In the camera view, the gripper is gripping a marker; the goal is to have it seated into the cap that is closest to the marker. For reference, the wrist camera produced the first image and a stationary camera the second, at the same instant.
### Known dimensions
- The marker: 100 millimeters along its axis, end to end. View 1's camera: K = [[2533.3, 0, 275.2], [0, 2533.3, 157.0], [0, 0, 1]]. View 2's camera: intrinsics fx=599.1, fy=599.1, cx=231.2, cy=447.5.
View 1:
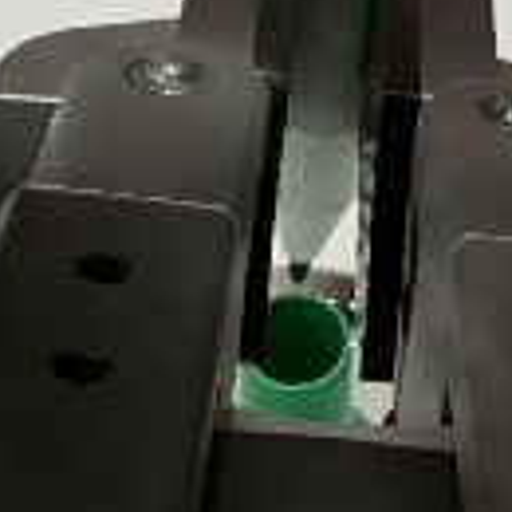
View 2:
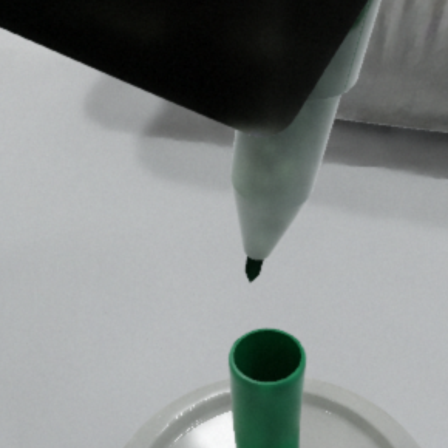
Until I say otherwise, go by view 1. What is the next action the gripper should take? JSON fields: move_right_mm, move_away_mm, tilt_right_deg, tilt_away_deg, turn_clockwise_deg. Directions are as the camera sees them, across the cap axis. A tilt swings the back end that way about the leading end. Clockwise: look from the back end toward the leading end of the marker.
{"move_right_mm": -0.2, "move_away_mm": 2.3, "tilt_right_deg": -5, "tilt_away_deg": -9, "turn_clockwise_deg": 0}
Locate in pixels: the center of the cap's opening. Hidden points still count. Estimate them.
[294, 340]
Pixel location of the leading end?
[296, 287]
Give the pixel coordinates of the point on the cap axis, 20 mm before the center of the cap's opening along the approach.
[293, 226]
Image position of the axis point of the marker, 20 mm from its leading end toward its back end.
[316, 132]
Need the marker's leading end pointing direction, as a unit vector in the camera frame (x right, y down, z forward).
[-0.07, 0.67, 0.74]
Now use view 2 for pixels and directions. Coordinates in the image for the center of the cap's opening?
[267, 355]
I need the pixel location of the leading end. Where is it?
[249, 283]
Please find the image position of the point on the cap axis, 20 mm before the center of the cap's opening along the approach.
[269, 234]
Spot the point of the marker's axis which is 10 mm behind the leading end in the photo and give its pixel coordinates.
[264, 213]
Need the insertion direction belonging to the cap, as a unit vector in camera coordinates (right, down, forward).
[0.04, 0.53, 0.84]
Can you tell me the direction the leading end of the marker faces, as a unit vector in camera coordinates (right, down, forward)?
[-0.13, 0.49, 0.86]
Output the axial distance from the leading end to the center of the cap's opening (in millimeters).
13.7
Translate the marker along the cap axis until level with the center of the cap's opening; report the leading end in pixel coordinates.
[251, 360]
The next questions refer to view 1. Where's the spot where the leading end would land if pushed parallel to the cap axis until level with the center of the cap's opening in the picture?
[297, 362]
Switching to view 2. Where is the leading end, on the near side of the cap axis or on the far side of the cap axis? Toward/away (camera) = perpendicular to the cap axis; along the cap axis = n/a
Near side
